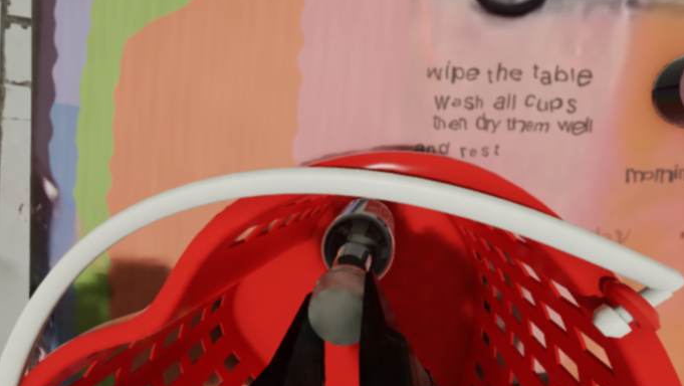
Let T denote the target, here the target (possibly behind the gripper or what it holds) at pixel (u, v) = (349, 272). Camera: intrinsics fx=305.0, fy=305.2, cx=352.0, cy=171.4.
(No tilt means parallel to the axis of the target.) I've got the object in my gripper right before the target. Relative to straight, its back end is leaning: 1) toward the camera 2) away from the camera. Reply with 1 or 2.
2

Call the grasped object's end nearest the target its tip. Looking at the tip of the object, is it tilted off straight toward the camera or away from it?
Toward

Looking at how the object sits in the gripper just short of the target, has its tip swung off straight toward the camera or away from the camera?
Its tip has swung 6.1° toward the camera.

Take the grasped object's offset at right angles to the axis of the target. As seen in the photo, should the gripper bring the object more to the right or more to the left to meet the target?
It should bring it more to the left.

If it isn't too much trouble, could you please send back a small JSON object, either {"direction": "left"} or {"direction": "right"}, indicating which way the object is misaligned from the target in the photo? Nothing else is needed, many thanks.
{"direction": "right"}

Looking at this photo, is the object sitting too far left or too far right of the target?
It's sitting too far right.

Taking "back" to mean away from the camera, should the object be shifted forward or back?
forward

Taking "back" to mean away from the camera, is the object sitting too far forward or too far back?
too far back
